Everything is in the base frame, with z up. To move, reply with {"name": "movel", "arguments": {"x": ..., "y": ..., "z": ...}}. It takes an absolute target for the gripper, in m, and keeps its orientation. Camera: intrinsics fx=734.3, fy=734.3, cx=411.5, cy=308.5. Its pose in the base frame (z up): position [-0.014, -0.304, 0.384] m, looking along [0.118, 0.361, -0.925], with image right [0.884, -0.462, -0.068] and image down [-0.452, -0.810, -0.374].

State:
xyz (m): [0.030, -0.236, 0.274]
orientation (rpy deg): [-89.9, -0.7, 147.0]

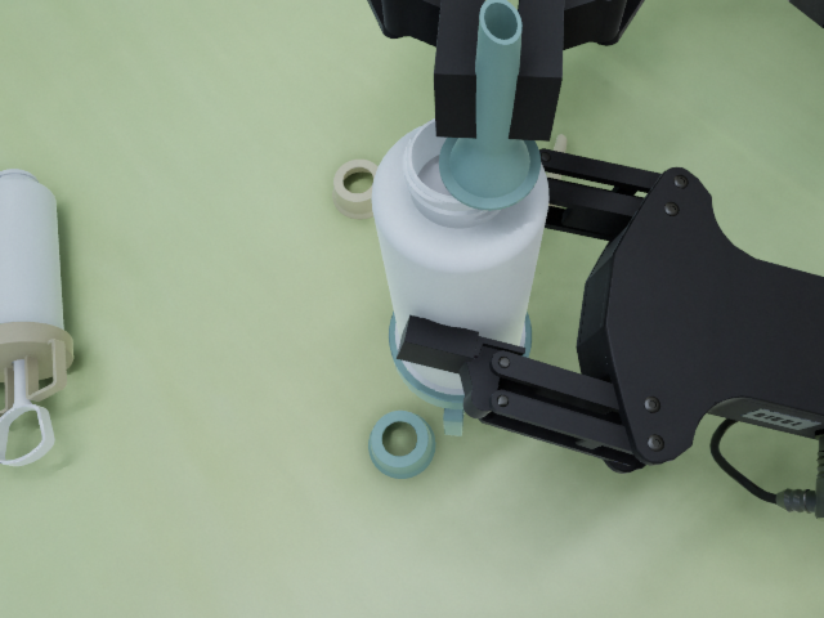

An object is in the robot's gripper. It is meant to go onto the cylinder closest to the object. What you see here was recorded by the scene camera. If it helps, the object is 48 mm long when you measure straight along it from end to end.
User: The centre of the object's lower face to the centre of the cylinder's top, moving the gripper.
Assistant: {"name": "movel", "arguments": {"x": 0.026, "y": -0.230, "z": 0.272}}
